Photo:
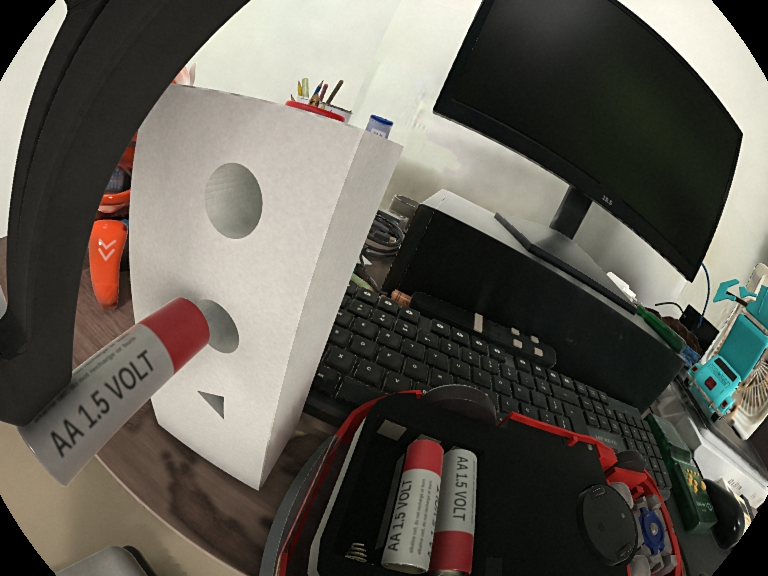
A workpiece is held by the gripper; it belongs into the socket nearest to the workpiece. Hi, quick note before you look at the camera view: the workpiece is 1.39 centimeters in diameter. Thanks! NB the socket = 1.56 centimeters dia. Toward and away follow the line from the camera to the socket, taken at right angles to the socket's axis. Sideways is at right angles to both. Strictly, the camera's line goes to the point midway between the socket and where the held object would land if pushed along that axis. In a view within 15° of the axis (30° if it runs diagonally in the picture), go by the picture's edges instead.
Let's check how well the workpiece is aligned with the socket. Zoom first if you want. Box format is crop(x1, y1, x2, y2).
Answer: crop(20, 210, 300, 490)
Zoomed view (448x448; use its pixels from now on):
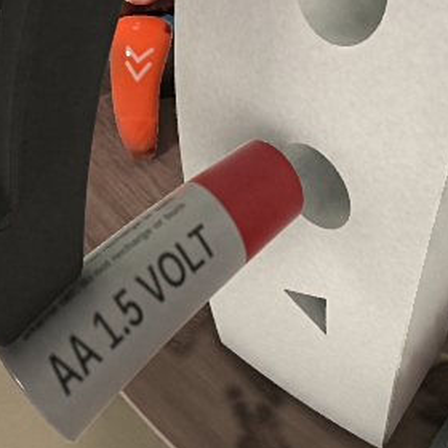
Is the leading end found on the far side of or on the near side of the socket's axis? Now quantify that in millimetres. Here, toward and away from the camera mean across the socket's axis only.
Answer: Far side, 1.2 mm
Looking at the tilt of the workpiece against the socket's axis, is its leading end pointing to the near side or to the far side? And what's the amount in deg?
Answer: 0°
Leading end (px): (278, 175)
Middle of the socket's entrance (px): (312, 187)
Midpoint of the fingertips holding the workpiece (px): (39, 302)
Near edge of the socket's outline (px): (337, 170)
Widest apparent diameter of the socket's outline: 98 px
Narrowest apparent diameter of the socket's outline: 56 px
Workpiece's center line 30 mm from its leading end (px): (135, 291)
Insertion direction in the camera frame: [0.21, -0.39, 0.90]
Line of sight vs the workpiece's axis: 55°
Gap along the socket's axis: 3.4 mm
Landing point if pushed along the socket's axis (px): (291, 165)
